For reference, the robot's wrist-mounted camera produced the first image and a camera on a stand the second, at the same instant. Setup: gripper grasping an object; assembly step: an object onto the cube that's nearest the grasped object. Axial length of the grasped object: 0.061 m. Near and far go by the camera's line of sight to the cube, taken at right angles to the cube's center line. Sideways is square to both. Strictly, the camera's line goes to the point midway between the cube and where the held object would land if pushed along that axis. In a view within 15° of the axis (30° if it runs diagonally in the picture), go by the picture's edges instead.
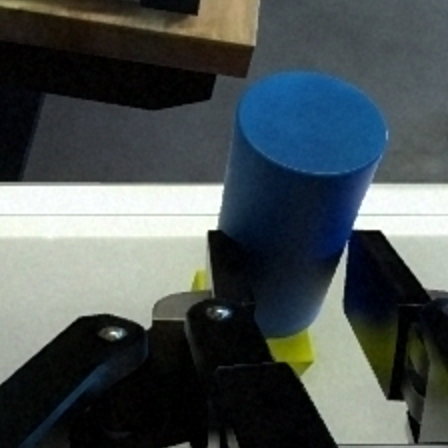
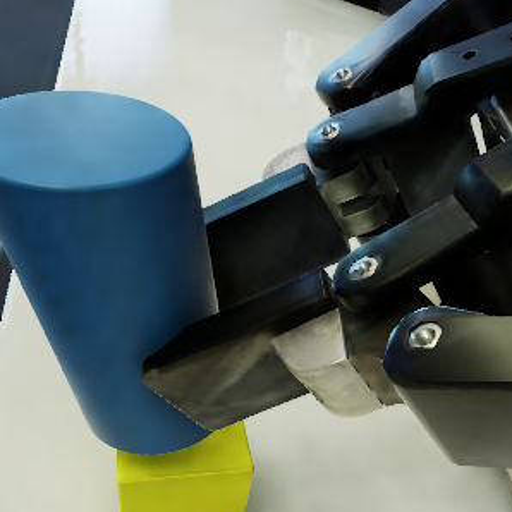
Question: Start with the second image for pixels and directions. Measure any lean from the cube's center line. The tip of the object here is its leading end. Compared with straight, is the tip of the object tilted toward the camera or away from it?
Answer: The tip is tilted 2° away from the camera.

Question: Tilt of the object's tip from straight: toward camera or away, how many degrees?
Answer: Away, 2°

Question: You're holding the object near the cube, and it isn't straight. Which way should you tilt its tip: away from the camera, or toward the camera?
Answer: toward

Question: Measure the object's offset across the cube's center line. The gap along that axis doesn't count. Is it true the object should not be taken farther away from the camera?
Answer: Yes

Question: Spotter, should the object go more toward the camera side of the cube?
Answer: Yes

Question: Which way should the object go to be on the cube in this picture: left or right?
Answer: right

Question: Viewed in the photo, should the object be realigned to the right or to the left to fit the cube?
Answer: Right

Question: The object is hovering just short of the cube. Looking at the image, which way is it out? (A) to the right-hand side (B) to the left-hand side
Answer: B

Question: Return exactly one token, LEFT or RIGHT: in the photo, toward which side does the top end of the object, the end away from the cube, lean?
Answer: LEFT

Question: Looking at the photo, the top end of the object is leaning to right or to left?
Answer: left

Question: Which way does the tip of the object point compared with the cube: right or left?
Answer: Right
